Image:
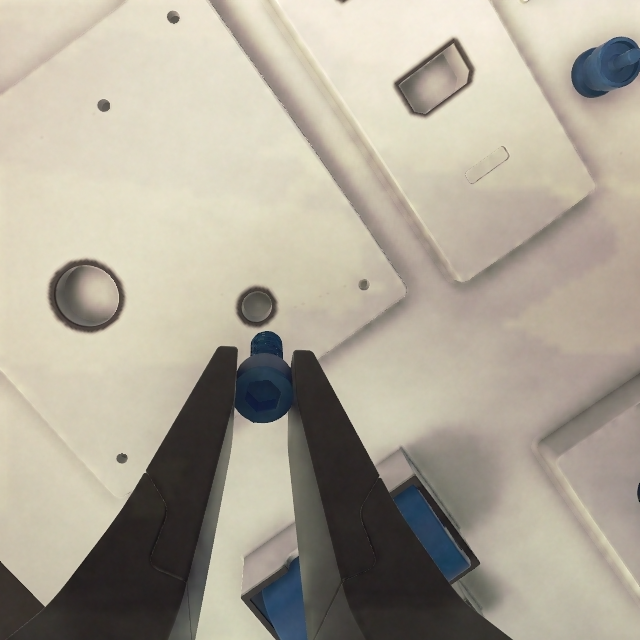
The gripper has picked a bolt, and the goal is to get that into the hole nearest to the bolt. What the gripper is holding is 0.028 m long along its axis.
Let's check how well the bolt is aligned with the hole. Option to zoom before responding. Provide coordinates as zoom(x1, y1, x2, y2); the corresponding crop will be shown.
zoom(170, 270, 320, 420)
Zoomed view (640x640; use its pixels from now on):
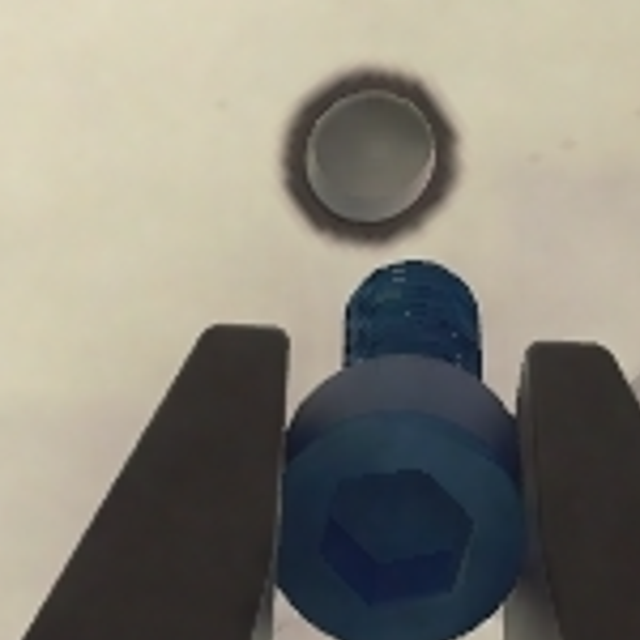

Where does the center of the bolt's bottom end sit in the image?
(412, 320)

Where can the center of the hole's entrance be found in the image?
(370, 158)

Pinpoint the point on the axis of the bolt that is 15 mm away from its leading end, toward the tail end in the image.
(406, 425)

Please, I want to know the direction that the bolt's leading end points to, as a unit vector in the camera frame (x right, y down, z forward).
[-0.07, -0.32, 0.94]

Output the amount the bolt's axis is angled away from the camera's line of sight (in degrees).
21

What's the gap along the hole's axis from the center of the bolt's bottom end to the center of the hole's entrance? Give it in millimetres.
Unclear when looking along the axis: roughly 18 to 37 mm. A look from the side would help.

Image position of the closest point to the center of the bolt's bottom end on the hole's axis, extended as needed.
(358, 245)

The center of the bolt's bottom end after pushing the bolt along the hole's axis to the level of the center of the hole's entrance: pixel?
(414, 221)

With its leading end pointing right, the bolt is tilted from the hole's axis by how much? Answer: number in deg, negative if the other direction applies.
1

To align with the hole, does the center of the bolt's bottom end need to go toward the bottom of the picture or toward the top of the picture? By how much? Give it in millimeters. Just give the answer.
4.5 mm up

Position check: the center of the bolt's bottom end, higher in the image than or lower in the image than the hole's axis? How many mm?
4.5 mm lower

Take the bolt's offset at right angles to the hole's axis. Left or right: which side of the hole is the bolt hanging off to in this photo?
right

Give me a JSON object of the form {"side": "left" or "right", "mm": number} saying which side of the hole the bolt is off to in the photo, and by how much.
{"side": "right", "mm": 3.0}

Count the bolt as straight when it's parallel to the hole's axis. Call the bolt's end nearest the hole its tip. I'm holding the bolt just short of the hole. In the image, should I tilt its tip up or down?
Down

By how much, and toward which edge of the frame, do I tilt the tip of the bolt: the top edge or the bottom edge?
8° toward the bottom edge

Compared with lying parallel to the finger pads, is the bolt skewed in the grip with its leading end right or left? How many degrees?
3° right

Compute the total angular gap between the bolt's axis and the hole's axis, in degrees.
8
